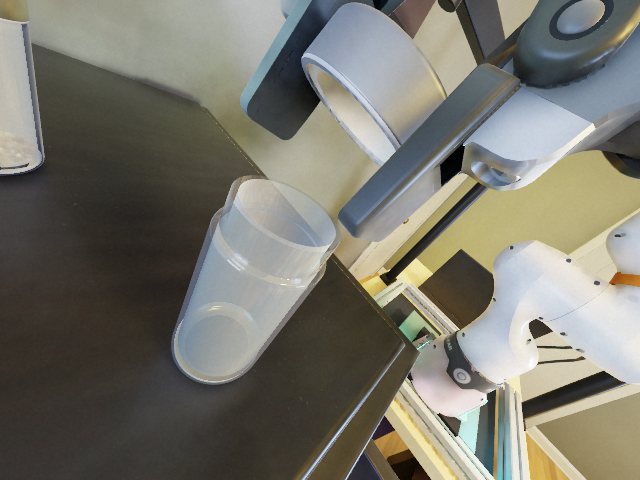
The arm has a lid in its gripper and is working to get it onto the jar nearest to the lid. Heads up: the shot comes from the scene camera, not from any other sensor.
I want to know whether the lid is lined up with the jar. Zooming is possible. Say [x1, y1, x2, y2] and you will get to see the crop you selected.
[90, 0, 480, 390]
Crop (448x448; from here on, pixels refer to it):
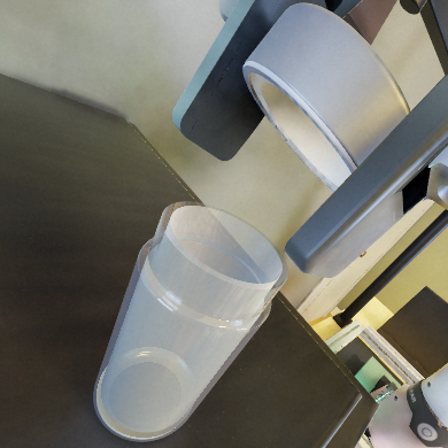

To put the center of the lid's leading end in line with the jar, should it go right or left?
left

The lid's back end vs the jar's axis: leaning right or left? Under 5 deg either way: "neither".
right

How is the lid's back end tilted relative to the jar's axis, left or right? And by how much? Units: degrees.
right, 14 deg

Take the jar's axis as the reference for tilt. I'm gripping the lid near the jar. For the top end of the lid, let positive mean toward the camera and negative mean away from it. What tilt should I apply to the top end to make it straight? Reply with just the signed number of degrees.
13

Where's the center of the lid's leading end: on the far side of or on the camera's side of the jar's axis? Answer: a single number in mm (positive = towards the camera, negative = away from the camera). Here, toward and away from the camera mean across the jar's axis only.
-6
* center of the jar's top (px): (214, 271)
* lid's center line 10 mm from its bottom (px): (336, 114)
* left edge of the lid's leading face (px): (242, 74)
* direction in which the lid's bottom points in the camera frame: [-0.70, 0.67, 0.25]

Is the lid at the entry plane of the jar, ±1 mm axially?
no
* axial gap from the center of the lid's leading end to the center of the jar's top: 43 mm
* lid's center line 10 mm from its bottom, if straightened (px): (330, 106)
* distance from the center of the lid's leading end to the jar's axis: 8 mm
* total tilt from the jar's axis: 18 deg
